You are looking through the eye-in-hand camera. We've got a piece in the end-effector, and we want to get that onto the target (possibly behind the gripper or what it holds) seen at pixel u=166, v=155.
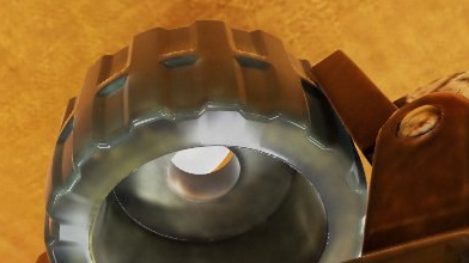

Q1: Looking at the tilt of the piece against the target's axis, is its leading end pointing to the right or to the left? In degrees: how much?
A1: left, 1 degree
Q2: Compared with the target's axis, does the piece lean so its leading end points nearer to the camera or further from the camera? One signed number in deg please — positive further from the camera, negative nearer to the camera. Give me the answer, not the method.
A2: -1
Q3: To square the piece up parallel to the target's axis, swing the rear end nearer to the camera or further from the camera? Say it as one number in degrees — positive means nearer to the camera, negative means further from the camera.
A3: 1
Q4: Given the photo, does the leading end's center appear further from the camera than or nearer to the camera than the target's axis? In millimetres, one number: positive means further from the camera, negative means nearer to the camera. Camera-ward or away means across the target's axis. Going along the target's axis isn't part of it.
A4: -3
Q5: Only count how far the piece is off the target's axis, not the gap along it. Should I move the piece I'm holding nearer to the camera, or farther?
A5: I should move it farther.
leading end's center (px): [201, 144]
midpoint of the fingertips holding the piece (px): [208, 185]
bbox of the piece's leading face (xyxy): [62, 17, 334, 243]
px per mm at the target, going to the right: 4.4
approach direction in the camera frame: [-0.07, -0.46, 0.89]
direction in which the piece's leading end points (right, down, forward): [-0.08, -0.48, 0.87]
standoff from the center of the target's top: 1 mm
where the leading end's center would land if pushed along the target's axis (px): [200, 142]
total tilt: 2 degrees
